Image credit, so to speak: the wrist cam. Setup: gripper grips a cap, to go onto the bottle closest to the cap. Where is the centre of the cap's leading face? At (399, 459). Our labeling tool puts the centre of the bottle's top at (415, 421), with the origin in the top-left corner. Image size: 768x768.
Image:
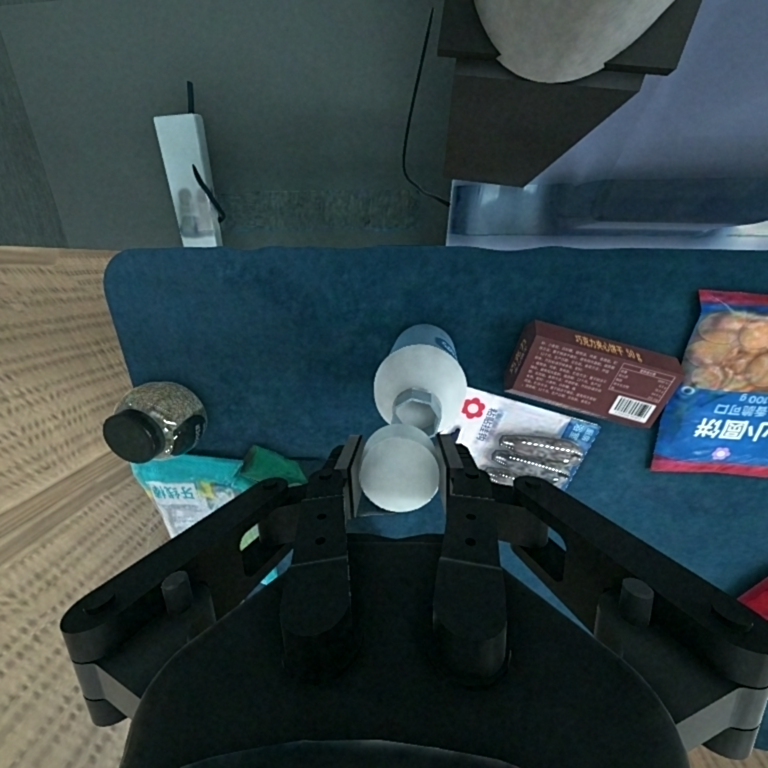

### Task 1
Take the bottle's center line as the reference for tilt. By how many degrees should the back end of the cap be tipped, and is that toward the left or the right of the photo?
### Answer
5°, toward the left.
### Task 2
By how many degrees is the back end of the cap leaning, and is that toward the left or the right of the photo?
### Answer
5°, toward the right.
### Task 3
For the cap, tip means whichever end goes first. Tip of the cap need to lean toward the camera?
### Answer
Yes
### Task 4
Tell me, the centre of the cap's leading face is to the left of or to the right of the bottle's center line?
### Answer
Left
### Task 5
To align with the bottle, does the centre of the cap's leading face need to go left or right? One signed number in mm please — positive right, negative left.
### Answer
5.5
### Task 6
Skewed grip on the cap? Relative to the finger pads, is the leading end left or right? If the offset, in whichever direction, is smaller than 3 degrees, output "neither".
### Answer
neither
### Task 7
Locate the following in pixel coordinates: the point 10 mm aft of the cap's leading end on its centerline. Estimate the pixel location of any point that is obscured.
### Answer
(399, 468)
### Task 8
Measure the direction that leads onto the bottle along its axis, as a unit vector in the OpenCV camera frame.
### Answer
[0.15, -0.36, 0.92]
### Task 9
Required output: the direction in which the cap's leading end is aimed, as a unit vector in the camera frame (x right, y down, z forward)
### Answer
[0.05, -0.19, 0.98]
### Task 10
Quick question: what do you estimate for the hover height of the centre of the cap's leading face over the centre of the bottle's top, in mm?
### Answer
38.7
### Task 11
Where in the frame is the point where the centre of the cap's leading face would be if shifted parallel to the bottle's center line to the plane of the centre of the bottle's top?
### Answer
(406, 421)
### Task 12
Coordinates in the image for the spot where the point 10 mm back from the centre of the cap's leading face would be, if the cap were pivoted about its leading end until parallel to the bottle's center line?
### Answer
(397, 472)
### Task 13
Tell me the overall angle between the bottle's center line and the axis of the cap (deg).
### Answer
12
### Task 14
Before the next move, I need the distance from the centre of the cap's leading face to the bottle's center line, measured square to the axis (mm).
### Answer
5.6
